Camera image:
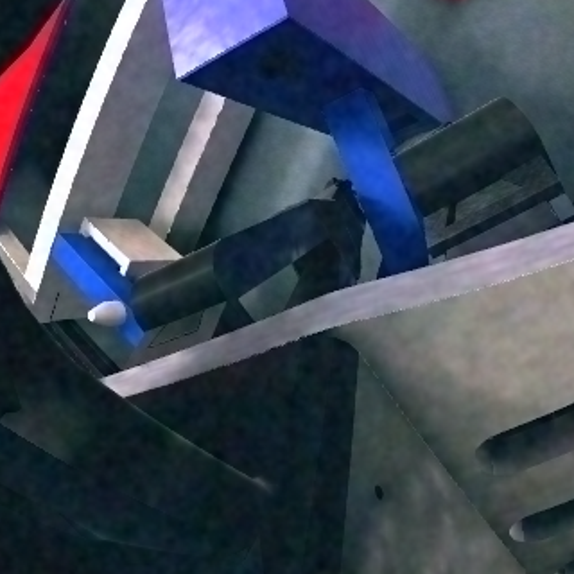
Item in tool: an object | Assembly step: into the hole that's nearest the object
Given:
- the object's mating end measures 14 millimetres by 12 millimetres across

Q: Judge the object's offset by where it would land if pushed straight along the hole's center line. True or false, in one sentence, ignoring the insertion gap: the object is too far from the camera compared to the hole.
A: False, it is not too far from the camera.
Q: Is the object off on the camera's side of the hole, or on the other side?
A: the camera's side
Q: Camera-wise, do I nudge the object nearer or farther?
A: farther
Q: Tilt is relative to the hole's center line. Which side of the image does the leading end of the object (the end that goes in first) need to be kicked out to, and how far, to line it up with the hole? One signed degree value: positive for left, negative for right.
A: -5°
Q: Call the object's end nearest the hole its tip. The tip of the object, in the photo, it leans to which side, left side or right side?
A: left
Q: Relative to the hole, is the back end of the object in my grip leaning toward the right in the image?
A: Yes
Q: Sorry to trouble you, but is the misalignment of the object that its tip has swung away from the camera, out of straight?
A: No
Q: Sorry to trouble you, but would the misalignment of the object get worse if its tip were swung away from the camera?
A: No
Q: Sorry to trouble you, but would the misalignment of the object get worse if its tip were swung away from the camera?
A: No
